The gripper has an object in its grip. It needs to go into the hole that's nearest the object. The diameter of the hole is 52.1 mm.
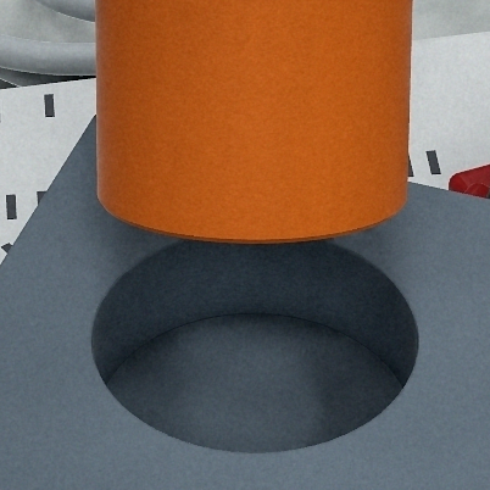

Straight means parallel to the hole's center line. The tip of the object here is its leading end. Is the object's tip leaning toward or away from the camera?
It's leaning toward the camera.
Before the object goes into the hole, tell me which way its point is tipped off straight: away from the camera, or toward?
Toward
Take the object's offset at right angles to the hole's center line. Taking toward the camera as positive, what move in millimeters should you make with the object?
4.7 mm
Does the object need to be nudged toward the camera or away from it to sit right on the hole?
Toward it
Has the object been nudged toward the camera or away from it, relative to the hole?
Away from it
